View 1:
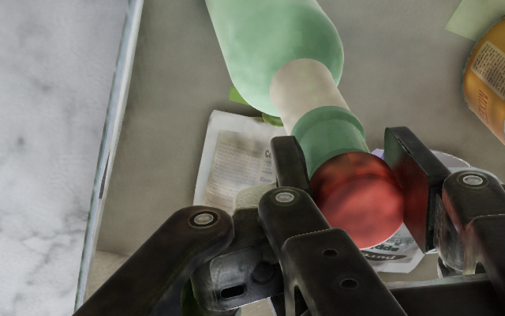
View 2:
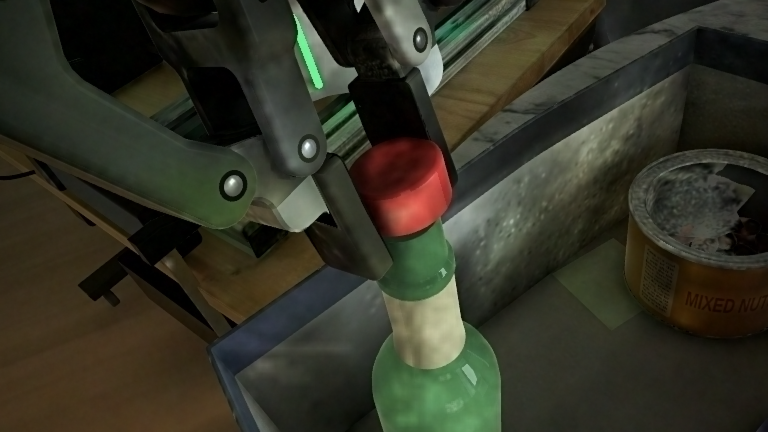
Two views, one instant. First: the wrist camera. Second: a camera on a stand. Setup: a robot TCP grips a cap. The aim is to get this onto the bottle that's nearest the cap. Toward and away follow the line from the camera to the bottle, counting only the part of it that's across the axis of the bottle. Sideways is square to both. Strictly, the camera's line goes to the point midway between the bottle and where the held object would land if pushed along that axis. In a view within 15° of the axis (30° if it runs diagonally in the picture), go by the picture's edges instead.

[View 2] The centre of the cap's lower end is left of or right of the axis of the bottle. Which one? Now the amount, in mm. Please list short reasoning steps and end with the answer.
Leading end at (405, 202), bottle at (401, 214)
Gap along the axis ≈ 4.2 mm
Pushed straight on, it lands at (408, 213)
Its miss has a component of 7.1 px right
Scale that way ≈ 3.61 px/mm
Offset = 7.1 / 3.61 = 2.0 mm
So: right, 2.0 mm
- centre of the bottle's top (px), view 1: (343, 177)
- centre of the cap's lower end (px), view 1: (350, 189)
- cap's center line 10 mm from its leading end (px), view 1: (359, 208)
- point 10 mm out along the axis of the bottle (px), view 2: (393, 187)
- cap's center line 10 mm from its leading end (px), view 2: (395, 174)
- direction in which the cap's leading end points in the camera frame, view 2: [0.29, 0.72, 0.63]
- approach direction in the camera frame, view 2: [0.22, 0.71, 0.67]
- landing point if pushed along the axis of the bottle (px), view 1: (347, 181)
